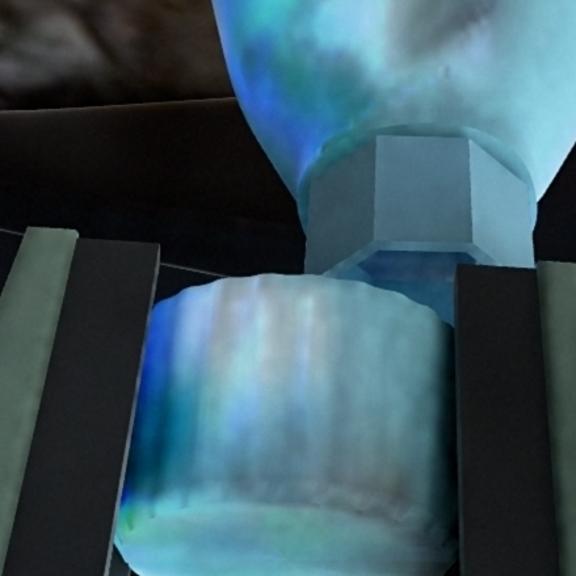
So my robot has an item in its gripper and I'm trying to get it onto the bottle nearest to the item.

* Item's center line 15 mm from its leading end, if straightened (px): (290,485)
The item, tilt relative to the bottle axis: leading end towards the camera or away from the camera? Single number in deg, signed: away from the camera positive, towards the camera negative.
-15
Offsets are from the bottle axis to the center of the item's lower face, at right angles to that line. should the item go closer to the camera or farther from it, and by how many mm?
farther from the camera, 12.9 mm
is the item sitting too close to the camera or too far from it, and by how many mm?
too close to the camera, 12.9 mm
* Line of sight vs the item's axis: 65°
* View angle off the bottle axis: 49°
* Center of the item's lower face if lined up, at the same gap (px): (417,439)
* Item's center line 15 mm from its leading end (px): (288,507)
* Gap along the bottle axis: 0.0153 m
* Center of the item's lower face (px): (300,351)
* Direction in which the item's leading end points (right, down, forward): [0.01, -0.79, 0.62]
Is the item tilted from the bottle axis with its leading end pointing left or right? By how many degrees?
Right, 1°
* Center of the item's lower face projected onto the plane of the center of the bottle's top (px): (308,235)
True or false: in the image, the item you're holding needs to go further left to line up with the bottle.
False
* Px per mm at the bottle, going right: 9.3
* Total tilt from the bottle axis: 15°
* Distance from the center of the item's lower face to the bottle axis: 0.0174 m
